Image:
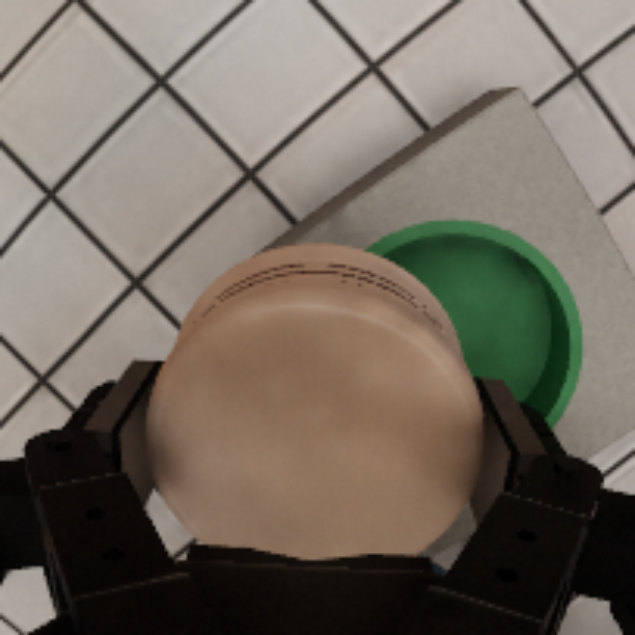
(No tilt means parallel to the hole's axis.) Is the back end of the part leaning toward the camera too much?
No
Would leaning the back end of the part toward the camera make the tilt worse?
No
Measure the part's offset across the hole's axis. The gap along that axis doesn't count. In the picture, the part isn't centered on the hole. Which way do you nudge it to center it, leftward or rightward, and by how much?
Rightward, 32 mm
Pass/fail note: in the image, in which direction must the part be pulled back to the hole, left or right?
Right
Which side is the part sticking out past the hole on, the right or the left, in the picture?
left
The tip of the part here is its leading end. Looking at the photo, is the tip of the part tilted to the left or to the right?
To the right.
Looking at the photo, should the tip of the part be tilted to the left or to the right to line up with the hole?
To the left.
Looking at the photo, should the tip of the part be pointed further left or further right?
It should be pointed further left.
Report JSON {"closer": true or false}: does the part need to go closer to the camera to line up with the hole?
{"closer": false}
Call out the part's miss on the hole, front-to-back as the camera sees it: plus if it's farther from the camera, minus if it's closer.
-13 mm
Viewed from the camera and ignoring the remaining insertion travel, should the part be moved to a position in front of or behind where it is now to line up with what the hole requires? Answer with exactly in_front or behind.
behind
